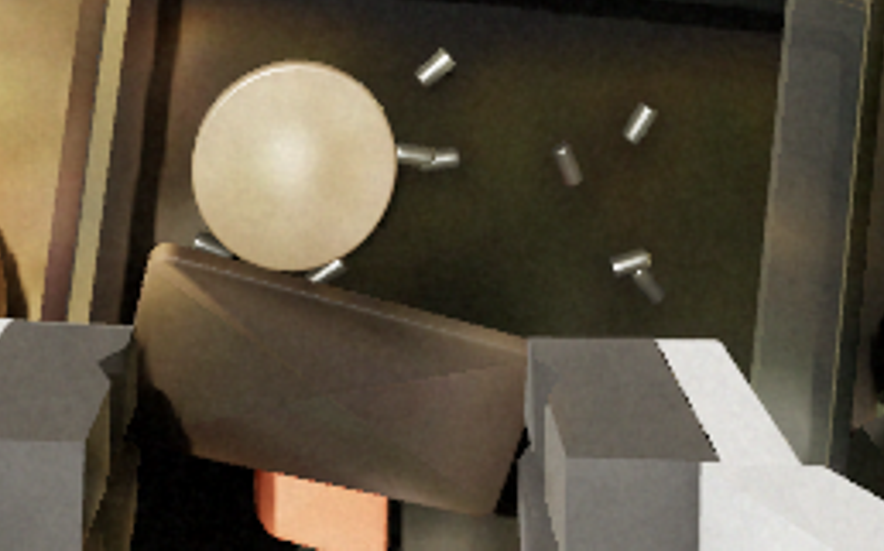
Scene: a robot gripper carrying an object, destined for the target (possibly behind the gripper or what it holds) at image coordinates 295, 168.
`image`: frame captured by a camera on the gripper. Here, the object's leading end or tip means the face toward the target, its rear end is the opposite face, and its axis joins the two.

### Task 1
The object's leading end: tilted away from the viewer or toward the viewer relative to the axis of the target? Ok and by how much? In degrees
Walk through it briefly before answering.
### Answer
Leading end at (329,371)
10 mm back along its center line: (325,485)
If it were straight, that would be at (341,456)
The difference has a component of 27.9 px away from the viewer
At about 15.01 px/mm, that's 27.9 / 15.01 = 1.9 mm
Its rear end leans asin(1.9 / 10) = 11° that way, so its leading end points toward the viewer
Final answer: 11° toward

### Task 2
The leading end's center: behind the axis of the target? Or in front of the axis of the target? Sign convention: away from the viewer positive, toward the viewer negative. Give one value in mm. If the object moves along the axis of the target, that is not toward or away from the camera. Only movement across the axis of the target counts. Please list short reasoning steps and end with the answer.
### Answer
Leading end at (329,371), target at (295,168)
Gap along the axis ≈ 20.6 mm
Pushed straight on, it lands at (313,248)
Its miss has a component of 82.2 px away from the viewer
Scale that way ≈ 10.39 px/mm
Offset = 82.2 / 10.39 = 7.9 mm
Final answer: +7.9

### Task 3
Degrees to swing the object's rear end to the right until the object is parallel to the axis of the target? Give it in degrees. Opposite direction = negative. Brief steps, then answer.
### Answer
Leading end at (329,371)
10 mm back along its center line: (325,485)
If it were straight, that would be at (341,456)
The difference has a component of 19.6 px to the left
At about 14.89 px/mm, that's 19.6 / 14.89 = 1.3 mm
Its rear end leans asin(1.3 / 10) = 7° that way, so its leading end points to the right
Final answer: +7

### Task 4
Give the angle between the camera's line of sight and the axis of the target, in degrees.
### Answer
21

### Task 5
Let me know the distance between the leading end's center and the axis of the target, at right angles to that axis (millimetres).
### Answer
7.9
